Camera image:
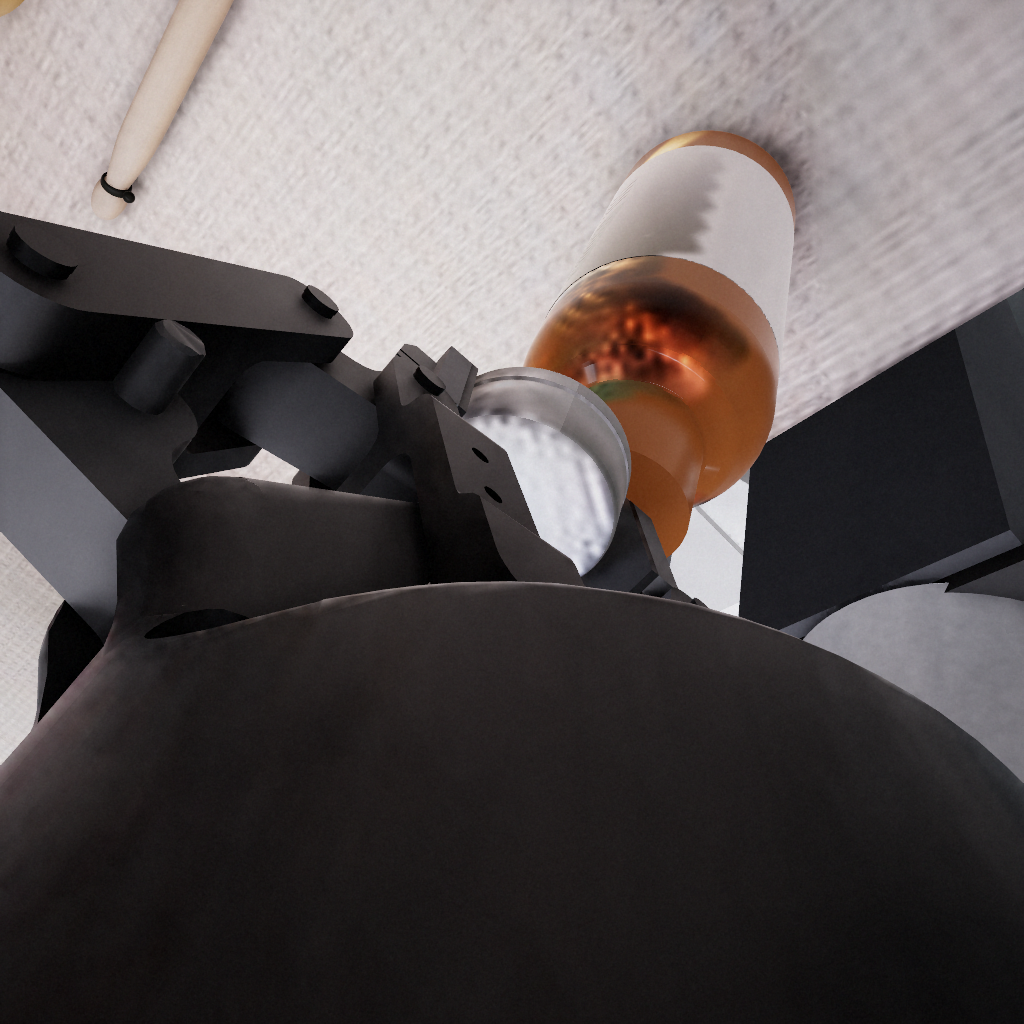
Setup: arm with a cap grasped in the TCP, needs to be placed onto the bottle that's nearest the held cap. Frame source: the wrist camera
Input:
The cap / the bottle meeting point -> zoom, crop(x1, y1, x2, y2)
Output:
crop(140, 190, 710, 760)
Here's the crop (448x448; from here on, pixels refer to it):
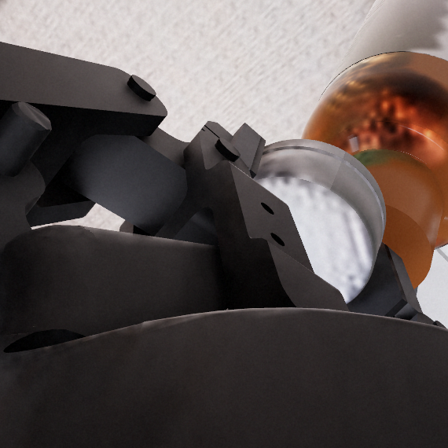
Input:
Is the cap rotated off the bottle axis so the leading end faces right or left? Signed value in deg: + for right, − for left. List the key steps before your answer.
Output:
Leading end at [305, 212]
10 mm back along its center line: [298, 233]
If it were straight, that would be at [295, 236]
The difference has a component of 1.4 px right
At about 4.11 px/mm, that's 1.4 / 4.11 = 0.3 mm
Its back end leans asin(0.3 / 10) = 2° that way, so its leading end points left
Answer: -2
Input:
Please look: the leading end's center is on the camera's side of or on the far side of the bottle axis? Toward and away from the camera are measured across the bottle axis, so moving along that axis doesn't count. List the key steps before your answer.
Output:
Leading end at [305, 212], bottle at [367, 252]
Gap along the axis ≈ 5.1 mm
Pushed straight on, it lands at [310, 201]
Its miss has a component of 30.8 px towards the camera
Scale that way ≈ 2.95 px/mm
Offset = 30.8 / 2.95 = 10.4 mm
Answer: camera's side
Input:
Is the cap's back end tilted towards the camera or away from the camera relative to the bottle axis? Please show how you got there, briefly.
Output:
If it were straight, the cap would be seen about 39° from end-on
It's seen about 32° from end-on
Its back end leans 39 - 32 = 7° towards the camera, so its leading end points away from the camera
Answer: towards
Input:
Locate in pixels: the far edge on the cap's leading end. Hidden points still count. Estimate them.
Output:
[287, 274]
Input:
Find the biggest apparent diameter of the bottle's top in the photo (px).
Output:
127
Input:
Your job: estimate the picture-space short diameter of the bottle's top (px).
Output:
96
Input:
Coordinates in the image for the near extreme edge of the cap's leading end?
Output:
[326, 142]
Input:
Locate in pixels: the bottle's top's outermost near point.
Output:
[386, 204]
